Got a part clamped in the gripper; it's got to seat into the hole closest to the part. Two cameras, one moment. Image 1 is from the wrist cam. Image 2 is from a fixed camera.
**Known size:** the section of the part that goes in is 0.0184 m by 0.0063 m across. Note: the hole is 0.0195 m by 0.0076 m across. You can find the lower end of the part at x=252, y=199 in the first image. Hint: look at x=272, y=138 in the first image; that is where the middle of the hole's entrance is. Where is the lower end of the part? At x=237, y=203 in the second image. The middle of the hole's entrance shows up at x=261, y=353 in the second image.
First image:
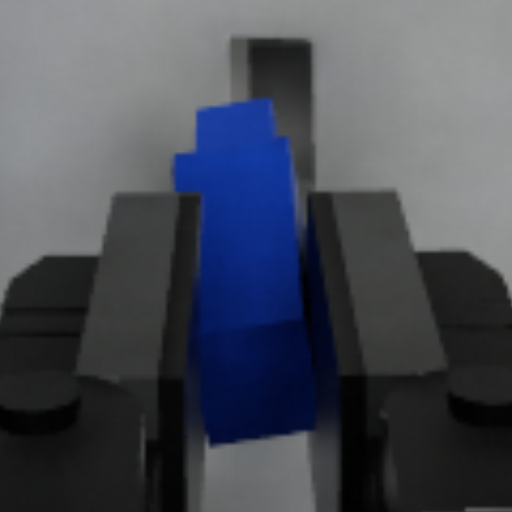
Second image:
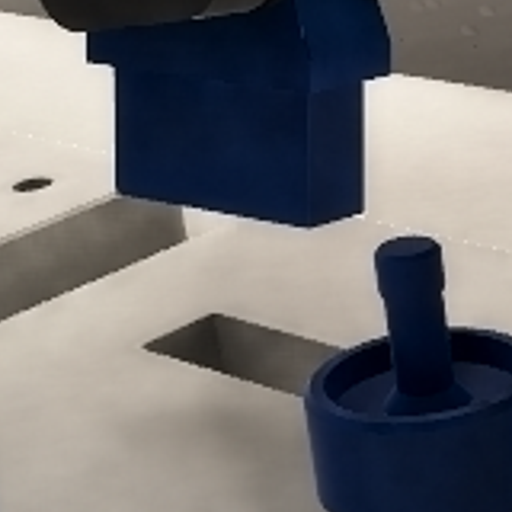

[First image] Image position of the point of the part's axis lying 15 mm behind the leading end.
x=254, y=295

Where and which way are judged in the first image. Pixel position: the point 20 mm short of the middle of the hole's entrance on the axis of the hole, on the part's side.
x=234, y=251

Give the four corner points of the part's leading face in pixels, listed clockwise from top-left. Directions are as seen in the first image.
x=196, y=109, x=271, y=97, x=306, y=285, x=234, y=297

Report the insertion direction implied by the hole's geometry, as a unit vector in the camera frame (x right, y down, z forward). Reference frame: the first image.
[0.14, -0.35, 0.92]

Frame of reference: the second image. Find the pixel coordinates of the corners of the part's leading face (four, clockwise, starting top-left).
x=114, y=193, x=172, y=179, x=365, y=212, x=309, y=229

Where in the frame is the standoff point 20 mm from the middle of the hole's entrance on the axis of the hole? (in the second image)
x=221, y=93

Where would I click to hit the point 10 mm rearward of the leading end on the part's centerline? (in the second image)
x=236, y=66

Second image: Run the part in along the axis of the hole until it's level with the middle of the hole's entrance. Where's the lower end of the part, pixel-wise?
x=260, y=352

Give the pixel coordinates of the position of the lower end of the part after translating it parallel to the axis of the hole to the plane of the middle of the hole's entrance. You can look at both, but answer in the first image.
x=273, y=136

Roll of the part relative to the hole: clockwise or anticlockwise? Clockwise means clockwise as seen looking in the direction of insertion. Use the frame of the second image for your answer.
Anticlockwise

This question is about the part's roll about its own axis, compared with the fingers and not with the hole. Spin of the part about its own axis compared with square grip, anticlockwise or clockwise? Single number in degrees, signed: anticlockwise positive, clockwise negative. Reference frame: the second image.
+10

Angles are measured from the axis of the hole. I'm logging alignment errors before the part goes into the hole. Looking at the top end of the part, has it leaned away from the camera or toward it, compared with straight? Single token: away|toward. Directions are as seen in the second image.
away

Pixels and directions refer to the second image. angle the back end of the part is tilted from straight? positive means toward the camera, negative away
-6°

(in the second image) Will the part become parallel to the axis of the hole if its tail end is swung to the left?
Yes

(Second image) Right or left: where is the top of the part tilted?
right

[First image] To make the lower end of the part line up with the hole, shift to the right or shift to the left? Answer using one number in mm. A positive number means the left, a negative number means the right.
0
